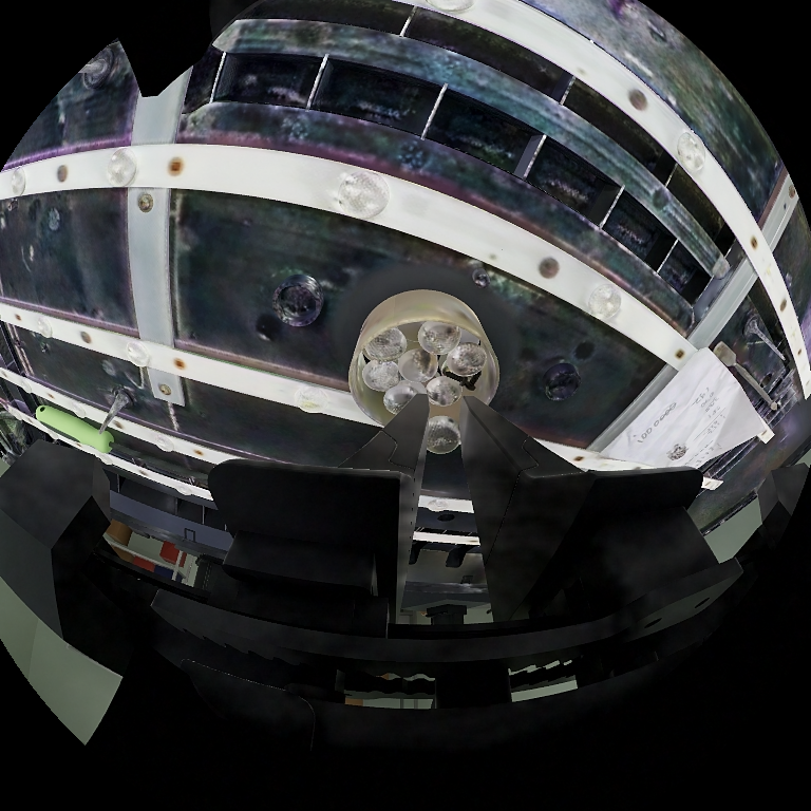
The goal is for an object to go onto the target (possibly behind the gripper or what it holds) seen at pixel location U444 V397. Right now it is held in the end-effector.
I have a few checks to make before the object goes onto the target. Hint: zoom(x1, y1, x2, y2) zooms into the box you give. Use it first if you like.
zoom(380, 350, 500, 470)
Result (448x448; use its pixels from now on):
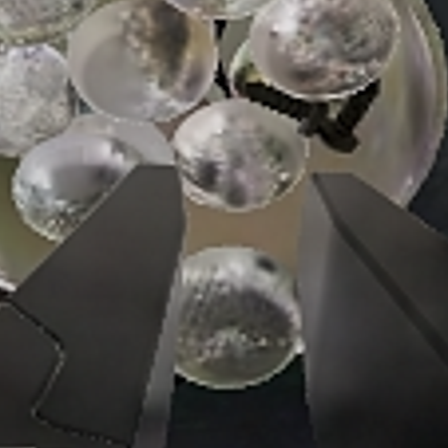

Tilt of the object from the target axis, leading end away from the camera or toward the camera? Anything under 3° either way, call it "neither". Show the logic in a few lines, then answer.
If it were straight, the object would be seen about 50° from end-on
It's seen about 30° from end-on
Its tail end leans 50 - 30 = 20° toward the camera, so its leading end points away from the camera
Final answer: Away

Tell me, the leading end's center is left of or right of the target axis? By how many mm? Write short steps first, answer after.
Leading end at (228, 314), target at (241, 176)
Gap along the axis ≈ 19.1 mm
Pushed straight on, it lands at (214, 181)
Its miss has a component of 27.0 px left
Scale that way ≈ 9.1 px/mm
Offset = 27.0 / 9.1 = 3.0 mm
Final answer: Left, 3.0 mm

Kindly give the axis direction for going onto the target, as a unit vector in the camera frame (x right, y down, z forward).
[0.00, -0.71, 0.71]

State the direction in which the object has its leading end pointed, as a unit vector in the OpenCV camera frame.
[0.04, -0.42, 0.91]
